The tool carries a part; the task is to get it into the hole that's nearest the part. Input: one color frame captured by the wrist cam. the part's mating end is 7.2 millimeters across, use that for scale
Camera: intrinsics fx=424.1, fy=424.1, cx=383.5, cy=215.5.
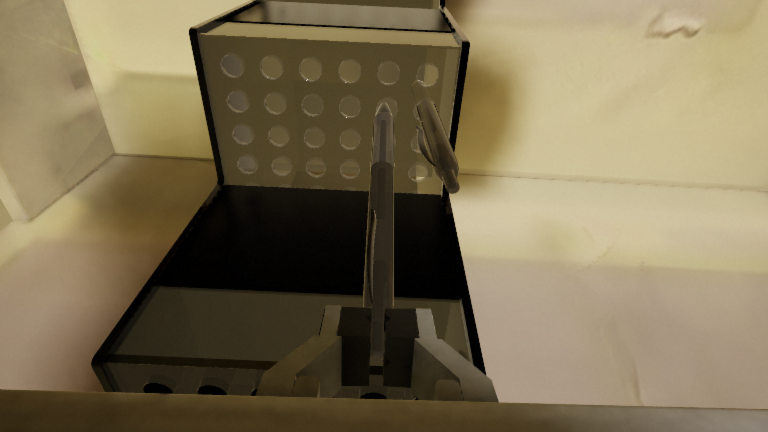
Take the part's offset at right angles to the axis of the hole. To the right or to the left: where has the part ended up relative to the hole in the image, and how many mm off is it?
To the left, 1.7 mm
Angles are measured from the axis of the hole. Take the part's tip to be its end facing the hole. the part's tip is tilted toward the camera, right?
yes
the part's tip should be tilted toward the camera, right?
no
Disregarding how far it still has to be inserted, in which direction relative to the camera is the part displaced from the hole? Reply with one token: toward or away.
toward
